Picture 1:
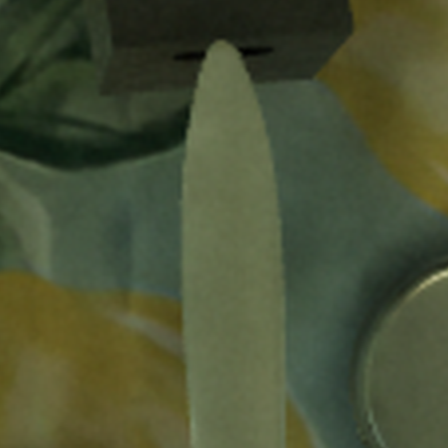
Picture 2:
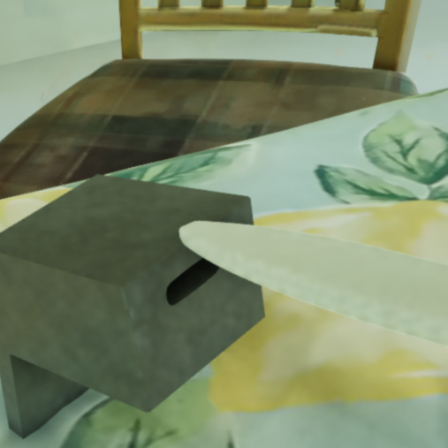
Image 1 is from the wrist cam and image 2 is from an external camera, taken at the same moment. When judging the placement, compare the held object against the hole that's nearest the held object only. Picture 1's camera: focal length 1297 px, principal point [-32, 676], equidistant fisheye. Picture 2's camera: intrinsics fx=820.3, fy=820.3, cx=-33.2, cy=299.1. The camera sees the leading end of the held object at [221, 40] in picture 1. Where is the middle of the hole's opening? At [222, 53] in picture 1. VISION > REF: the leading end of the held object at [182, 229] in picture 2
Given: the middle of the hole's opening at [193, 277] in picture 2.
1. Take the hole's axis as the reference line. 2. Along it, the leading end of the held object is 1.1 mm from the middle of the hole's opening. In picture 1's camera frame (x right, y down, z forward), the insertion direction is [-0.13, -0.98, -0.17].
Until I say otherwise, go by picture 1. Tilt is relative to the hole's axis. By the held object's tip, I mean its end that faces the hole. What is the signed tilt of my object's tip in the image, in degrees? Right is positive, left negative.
5.6°
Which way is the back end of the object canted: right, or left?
It's canted left.
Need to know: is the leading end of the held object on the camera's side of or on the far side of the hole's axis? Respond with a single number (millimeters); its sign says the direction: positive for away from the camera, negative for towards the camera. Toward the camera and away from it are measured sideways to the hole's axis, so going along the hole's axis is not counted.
-9.9
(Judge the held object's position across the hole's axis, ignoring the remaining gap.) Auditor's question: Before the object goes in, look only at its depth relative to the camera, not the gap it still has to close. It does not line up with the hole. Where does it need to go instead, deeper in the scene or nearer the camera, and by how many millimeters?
Deeper in the scene, 9.9 mm
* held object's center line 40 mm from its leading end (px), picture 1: [235, 365]
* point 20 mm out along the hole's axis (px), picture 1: [245, 202]
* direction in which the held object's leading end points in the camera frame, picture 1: [-0.04, -0.98, -0.19]
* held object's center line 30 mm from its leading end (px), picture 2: [366, 283]
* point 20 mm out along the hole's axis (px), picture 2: [311, 307]
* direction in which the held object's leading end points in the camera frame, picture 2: [-0.53, -0.28, 0.80]
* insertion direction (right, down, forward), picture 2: [-0.60, -0.22, 0.77]
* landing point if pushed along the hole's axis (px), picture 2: [176, 228]
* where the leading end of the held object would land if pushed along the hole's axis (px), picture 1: [219, 32]
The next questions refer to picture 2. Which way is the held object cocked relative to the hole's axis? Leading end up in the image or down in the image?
up
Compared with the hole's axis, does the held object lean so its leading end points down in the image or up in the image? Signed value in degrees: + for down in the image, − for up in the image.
-3.9
